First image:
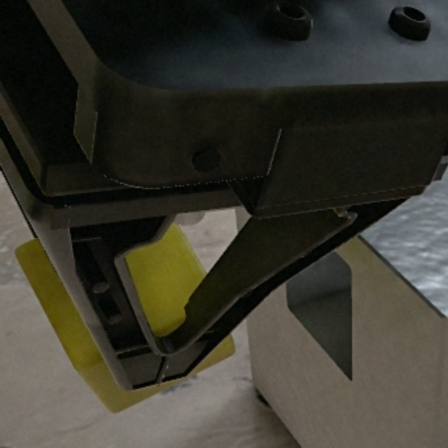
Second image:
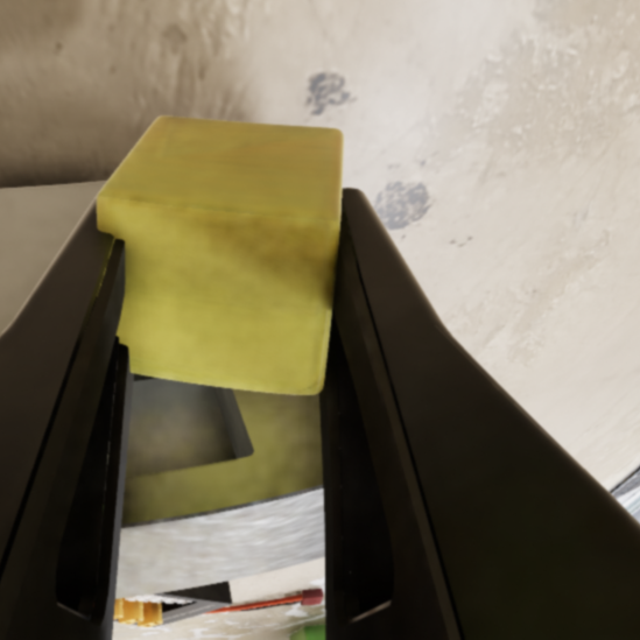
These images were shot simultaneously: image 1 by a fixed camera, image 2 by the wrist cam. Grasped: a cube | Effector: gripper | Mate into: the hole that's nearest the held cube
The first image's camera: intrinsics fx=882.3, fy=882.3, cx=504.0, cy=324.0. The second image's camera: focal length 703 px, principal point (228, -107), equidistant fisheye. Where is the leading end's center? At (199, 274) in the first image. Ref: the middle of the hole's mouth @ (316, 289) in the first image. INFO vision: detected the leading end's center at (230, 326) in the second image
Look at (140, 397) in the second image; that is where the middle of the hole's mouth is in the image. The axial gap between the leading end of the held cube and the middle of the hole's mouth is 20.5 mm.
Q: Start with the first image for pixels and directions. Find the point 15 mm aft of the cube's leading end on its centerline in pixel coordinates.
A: (133, 304)

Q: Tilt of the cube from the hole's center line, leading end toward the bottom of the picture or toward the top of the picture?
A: Up

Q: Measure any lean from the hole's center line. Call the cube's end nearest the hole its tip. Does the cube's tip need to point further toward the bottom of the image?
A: Yes

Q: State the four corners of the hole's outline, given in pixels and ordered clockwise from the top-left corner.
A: (279, 195), (351, 267), (352, 383), (287, 307)

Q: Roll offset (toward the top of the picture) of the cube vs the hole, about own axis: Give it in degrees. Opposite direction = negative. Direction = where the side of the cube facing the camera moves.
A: -25.1

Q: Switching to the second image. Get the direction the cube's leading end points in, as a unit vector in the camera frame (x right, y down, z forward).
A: [-0.02, 1.00, 0.06]

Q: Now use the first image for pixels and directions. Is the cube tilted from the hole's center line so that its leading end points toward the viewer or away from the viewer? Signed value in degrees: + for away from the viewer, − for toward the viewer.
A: -10.0

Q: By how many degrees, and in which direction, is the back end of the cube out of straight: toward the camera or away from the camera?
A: 10.0°, away from the camera

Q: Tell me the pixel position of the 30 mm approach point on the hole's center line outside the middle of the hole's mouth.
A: (184, 332)

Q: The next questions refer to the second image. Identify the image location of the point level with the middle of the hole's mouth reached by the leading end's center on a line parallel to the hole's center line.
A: (226, 394)

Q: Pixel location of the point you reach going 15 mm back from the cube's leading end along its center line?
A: (232, 248)

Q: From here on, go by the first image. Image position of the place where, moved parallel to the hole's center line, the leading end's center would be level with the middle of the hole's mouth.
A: (285, 248)

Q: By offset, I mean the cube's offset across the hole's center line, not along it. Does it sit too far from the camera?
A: Yes.

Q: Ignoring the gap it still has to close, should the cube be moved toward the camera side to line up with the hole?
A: Yes

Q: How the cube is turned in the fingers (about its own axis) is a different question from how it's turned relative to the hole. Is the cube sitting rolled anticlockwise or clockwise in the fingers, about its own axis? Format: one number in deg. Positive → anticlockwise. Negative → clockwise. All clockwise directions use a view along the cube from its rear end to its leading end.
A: -9.8

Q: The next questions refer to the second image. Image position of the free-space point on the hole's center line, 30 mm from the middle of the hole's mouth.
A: (130, 290)

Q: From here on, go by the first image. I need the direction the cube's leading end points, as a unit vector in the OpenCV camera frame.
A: [0.82, -0.45, 0.35]

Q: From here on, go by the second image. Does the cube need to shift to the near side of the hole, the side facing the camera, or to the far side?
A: near

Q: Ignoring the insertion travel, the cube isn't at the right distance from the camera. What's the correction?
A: Bring it closer to the camera.
